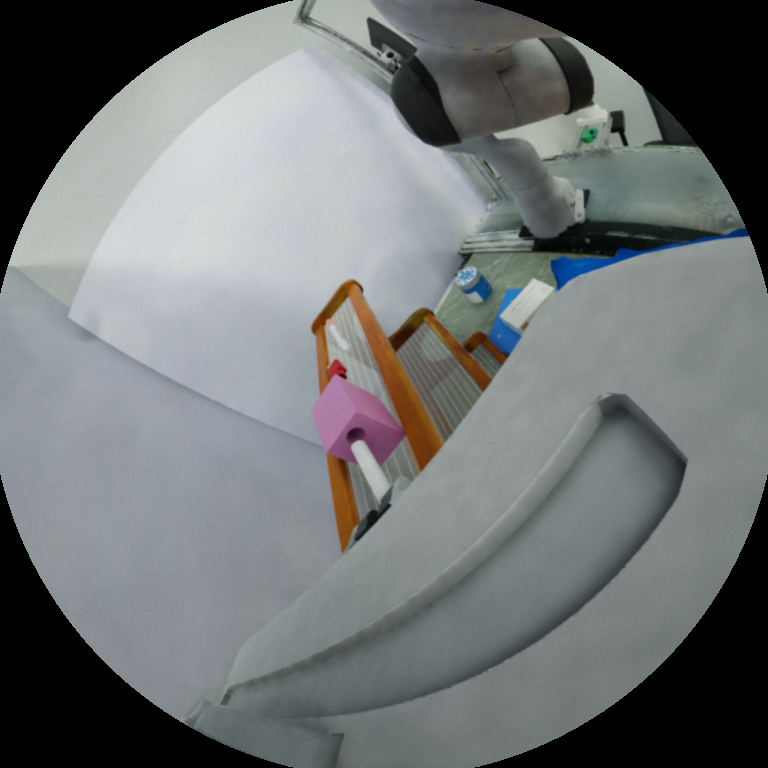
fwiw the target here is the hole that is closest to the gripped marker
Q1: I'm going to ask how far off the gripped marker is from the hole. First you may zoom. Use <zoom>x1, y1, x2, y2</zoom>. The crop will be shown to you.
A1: <zoom>300, 400, 400, 500</zoom>
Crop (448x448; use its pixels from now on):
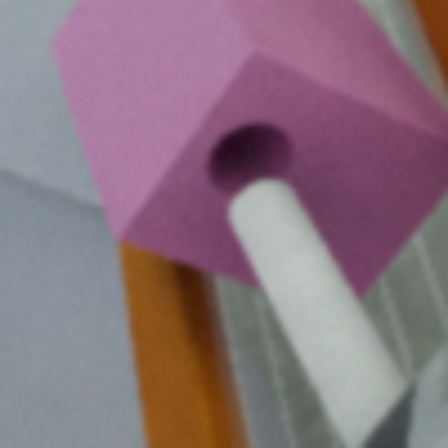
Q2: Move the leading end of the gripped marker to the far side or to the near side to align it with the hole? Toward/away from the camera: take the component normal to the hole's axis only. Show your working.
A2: Leading end at [262, 208], hole at [250, 160]
Gap along the axis ≈ 6.8 mm
Pushed straight in, it lands at [247, 179]
Its miss has a component of 15.4 px to the far side
Scale that way ≈ 5.4 px/mm
Offset = 15.4 / 5.4 = 2.9 mm
Answer: Near side
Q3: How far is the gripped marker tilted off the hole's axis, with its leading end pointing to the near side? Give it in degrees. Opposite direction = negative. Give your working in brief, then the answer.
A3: If it were straight, the gripped marker would be seen about 43° from end-on
It's seen about 43° from end-on
Its tail end leans 43 - 43 = 0°
Answer: 0
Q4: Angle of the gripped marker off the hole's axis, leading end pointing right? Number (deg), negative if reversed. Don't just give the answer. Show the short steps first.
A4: Leading end at [262, 208]
30 mm back along its center line: [344, 357]
If it were straight, that would be at [342, 358]
The difference has a component of 2.2 px right
At about 8.42 px/mm, that's 2.2 / 8.42 = 0.3 mm
Its tail end leans asin(0.3 / 30) = 1° that way, so its leading end points left
Answer: -1
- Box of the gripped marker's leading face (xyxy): [229, 180, 295, 235]
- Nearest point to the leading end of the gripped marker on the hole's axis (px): [265, 189]
